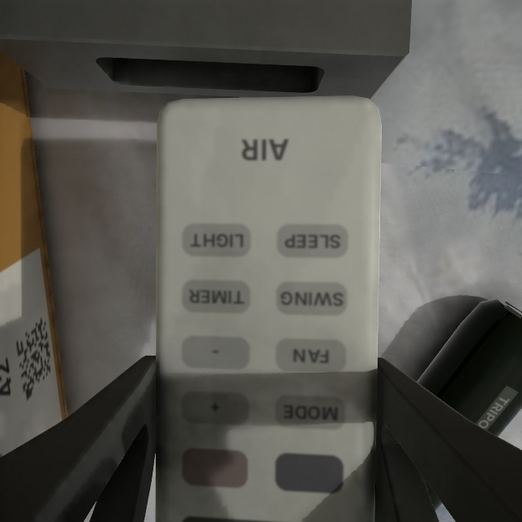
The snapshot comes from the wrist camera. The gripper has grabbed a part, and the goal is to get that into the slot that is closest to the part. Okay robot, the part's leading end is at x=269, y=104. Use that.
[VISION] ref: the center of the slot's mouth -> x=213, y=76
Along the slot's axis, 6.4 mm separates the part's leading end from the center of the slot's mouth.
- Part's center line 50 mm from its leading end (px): x=266, y=331
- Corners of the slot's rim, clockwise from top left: x=90, y=56, x=326, y=66, x=315, y=93, x=116, y=84
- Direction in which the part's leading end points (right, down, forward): [0.01, -1.00, -0.03]
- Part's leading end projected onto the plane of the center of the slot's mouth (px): x=270, y=75
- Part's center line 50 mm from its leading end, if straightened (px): x=260, y=331
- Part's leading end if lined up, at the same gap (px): x=212, y=105
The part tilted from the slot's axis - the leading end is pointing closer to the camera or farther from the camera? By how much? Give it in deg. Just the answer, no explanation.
Farther, 1°
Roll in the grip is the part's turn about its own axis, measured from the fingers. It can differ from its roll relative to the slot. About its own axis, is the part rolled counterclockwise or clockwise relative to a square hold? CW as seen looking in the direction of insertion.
Counterclockwise
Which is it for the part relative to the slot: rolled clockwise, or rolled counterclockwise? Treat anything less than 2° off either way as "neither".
Counterclockwise
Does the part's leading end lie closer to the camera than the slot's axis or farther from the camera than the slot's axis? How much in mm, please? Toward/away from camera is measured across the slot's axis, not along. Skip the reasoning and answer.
Closer, 3 mm
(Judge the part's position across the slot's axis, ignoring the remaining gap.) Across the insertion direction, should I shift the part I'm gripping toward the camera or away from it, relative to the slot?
I should shift it away from the camera.
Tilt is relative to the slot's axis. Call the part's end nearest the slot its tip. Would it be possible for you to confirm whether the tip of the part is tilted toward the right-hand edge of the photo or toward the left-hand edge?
It is tilted toward the left-hand edge.
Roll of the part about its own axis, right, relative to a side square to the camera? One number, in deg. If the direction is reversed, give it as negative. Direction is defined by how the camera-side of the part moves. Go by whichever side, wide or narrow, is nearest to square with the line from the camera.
-5
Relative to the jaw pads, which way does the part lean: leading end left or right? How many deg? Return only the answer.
0°
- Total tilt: 2°
